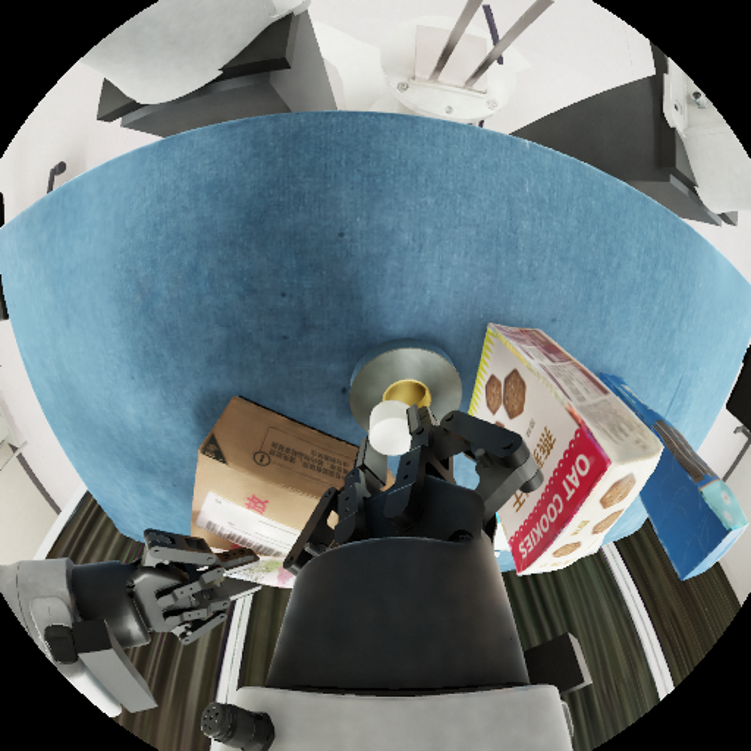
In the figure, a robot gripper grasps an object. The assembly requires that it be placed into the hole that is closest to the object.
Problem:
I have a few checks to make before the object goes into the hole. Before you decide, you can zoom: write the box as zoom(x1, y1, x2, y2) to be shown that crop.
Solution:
zoom(310, 330, 460, 480)
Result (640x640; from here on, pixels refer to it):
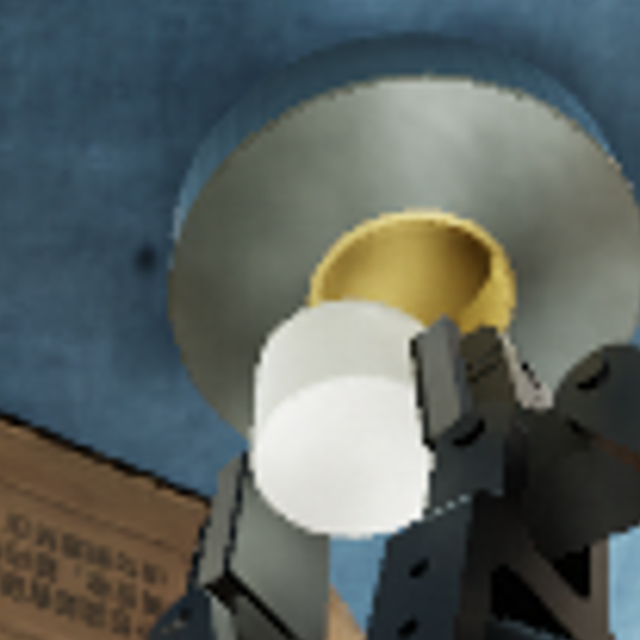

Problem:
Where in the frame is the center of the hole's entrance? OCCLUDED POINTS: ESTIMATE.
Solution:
[412, 302]

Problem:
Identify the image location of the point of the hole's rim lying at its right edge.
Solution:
[506, 286]

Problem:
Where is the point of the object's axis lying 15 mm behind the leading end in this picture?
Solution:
[354, 428]

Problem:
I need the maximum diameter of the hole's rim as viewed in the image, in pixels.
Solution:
190

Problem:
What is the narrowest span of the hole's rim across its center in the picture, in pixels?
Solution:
158

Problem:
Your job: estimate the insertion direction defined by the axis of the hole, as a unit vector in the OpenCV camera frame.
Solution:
[-0.02, -0.48, 0.87]

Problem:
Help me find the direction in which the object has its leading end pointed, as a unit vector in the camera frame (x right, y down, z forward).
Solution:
[-0.02, -0.49, 0.87]

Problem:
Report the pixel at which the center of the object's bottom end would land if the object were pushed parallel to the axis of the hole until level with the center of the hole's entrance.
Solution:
[343, 325]
